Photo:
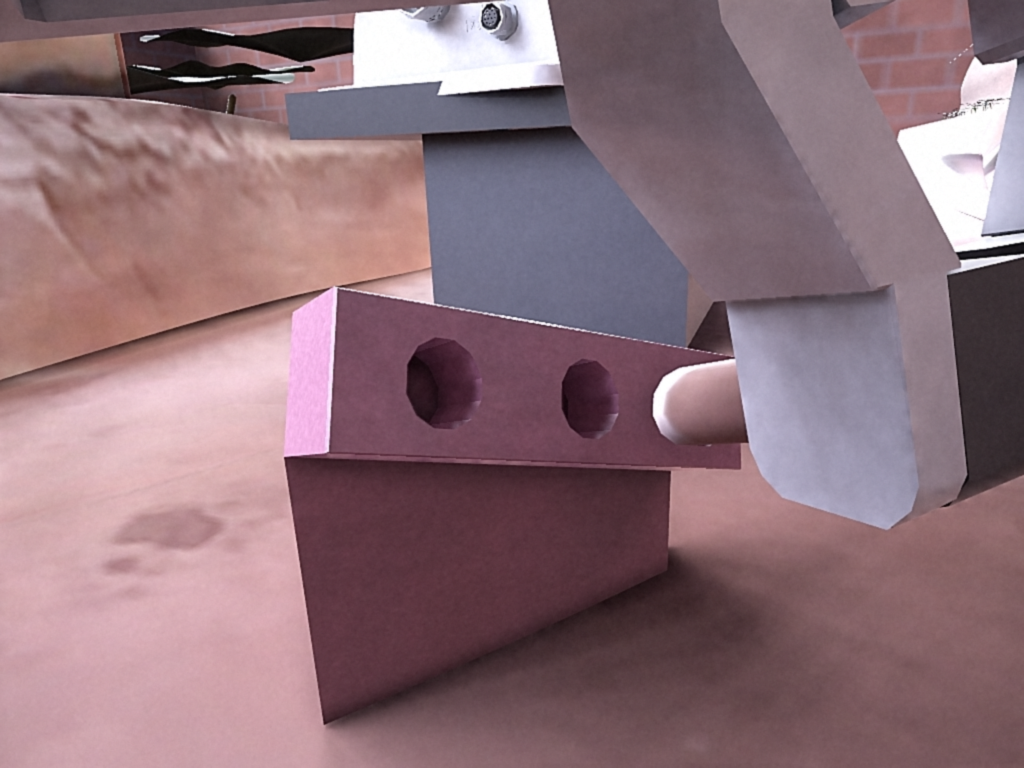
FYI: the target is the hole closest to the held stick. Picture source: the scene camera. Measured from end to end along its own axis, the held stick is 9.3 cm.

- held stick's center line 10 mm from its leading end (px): [724, 406]
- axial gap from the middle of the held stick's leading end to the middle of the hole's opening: 21.7 mm
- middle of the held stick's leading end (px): [686, 406]
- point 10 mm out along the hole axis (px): [629, 393]
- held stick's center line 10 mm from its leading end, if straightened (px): [739, 400]
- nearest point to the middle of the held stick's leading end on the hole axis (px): [681, 385]
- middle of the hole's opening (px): [590, 398]
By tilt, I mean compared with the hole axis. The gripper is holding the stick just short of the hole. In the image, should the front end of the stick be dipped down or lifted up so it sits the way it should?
down
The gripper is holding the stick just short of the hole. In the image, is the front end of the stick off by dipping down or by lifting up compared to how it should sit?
up
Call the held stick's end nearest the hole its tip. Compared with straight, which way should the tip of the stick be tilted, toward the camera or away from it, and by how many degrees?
Toward the camera, 17°
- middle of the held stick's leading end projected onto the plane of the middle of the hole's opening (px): [594, 416]
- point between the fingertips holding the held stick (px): [997, 463]
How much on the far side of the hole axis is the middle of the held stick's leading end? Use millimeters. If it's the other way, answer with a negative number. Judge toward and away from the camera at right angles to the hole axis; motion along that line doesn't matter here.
0.4
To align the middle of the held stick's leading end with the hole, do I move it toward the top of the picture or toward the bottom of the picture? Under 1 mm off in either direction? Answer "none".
up
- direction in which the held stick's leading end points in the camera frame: [-0.30, 0.03, 0.95]
